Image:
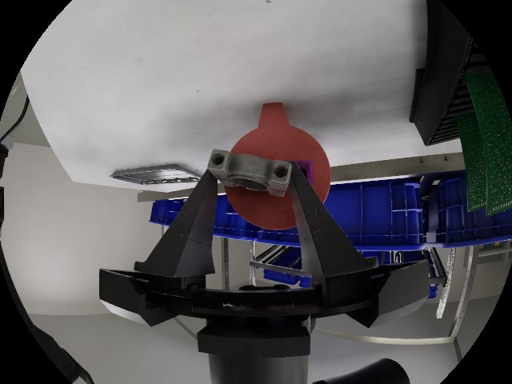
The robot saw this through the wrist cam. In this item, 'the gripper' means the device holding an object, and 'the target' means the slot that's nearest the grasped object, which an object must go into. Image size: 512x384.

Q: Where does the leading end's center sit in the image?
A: (253, 183)

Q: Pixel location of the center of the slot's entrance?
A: (276, 173)

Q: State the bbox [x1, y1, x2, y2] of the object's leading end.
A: [222, 169, 286, 198]

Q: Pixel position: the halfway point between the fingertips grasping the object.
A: (253, 165)

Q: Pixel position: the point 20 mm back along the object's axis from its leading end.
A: (251, 174)

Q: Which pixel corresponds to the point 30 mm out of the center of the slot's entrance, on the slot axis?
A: (272, 163)

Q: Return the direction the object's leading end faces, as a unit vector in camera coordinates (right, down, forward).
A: [0.08, 0.22, 0.97]

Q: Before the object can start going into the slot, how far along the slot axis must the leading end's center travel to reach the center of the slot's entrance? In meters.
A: Hard to tell when looking along the axis: roughly 0.0000 to 0.0070 m. A look from the side would settle it.

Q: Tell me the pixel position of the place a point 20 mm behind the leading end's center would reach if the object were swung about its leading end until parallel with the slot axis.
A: (248, 178)

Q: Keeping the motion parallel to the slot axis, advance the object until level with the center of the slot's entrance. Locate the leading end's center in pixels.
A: (254, 183)

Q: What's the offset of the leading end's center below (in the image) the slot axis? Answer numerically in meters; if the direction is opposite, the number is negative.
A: 0.0073

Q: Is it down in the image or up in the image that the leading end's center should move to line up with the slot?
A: Up

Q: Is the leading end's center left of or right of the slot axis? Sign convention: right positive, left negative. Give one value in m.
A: -0.0168

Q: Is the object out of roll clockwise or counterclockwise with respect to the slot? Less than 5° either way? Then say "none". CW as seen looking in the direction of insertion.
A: Clockwise

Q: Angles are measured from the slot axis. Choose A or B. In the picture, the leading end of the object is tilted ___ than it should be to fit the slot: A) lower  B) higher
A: A

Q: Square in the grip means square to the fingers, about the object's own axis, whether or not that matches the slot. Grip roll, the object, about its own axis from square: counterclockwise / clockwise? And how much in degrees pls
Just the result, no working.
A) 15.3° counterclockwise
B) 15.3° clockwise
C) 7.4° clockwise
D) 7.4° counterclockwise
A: B

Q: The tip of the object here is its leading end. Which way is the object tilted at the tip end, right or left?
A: Left

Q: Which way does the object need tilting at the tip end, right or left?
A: Right
